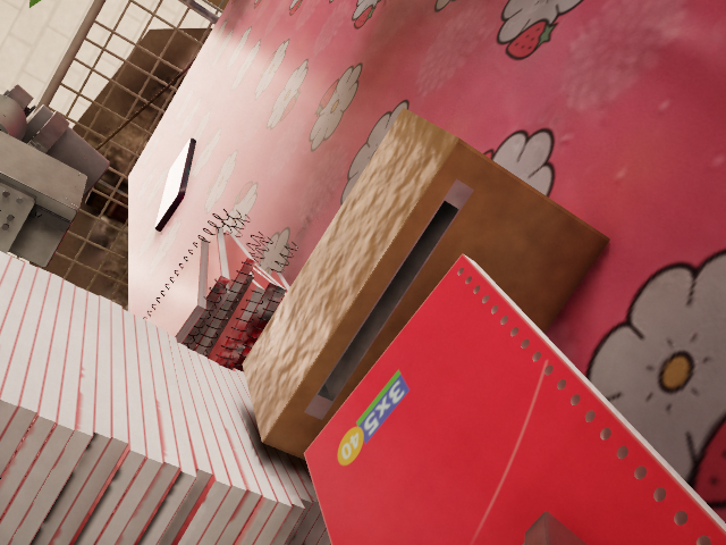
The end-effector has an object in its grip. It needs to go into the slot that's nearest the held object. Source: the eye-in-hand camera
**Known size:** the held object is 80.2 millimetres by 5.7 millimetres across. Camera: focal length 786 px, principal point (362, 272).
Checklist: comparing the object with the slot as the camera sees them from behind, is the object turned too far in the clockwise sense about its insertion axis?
Yes
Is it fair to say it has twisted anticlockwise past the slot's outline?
No
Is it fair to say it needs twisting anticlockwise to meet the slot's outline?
Yes
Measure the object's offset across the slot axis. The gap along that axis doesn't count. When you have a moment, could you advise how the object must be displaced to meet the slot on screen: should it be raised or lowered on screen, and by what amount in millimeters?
Raised, 4.1 mm
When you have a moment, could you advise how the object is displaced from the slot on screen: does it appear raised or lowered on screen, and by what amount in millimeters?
Lowered, 4.1 mm
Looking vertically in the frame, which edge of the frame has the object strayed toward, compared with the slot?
The bottom edge
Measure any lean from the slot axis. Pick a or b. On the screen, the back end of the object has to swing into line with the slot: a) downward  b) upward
b
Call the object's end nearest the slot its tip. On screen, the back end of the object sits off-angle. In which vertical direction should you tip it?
Up
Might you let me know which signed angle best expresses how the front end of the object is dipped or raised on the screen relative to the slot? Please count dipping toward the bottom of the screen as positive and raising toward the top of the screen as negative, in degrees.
-3°
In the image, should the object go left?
No
